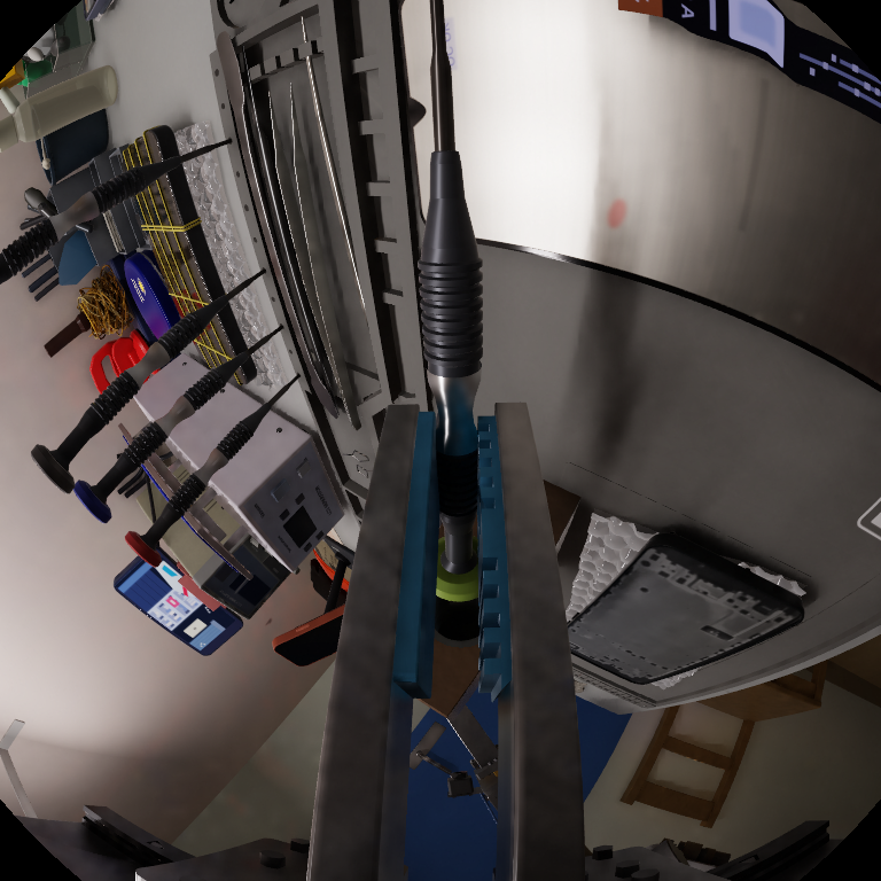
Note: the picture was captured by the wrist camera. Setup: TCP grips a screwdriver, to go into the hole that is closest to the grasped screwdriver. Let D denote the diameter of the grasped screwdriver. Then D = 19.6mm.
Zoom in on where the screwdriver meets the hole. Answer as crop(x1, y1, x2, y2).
crop(200, 270, 660, 730)
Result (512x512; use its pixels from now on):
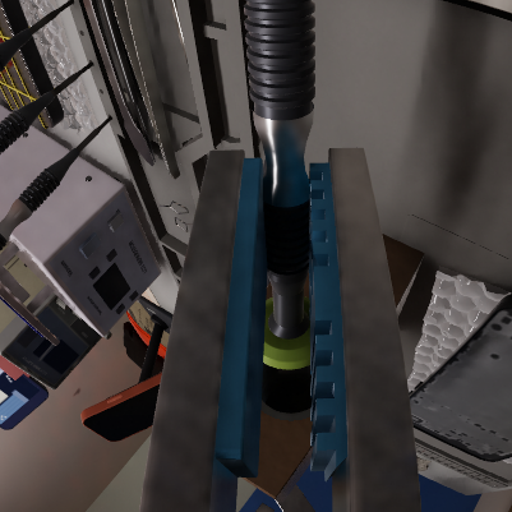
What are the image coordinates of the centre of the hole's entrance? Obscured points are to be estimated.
[291, 378]
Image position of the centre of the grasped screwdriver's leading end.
[289, 336]
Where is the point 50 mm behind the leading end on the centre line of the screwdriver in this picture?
[284, 156]
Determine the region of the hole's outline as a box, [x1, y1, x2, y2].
[254, 345, 327, 413]
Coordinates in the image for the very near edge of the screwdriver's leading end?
[291, 371]
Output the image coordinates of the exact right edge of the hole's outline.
[327, 375]
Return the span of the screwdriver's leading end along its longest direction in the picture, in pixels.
83 px
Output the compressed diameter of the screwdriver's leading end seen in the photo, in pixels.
67 px
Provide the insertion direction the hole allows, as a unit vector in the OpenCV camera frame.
[0.06, 0.67, 0.74]
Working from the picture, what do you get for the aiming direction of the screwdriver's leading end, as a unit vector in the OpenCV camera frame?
[0.05, 0.80, 0.60]
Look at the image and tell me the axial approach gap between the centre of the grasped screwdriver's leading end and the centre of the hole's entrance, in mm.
23 mm
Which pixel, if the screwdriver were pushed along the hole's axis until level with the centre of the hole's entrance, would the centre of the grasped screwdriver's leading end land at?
[290, 366]
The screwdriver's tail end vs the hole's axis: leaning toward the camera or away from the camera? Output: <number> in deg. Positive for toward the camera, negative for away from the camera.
-11
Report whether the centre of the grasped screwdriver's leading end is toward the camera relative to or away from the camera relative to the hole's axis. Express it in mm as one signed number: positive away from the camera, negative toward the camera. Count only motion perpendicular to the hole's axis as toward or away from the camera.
4
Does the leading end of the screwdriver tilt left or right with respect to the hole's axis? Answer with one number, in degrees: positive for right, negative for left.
-1
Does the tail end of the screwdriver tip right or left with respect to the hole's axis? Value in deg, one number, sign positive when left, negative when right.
-1
